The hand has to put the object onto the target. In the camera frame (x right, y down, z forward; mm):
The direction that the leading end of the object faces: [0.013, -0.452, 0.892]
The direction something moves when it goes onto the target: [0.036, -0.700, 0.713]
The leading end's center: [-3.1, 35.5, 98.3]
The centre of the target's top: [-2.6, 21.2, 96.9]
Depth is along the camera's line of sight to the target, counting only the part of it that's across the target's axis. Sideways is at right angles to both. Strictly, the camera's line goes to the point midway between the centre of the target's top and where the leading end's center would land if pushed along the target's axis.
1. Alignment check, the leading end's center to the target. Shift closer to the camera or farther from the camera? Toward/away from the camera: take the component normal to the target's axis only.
closer
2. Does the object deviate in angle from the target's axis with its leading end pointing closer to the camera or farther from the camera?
farther
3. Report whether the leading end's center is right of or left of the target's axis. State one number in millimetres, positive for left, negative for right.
-0.4
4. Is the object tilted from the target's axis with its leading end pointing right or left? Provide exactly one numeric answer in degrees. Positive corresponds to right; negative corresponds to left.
0
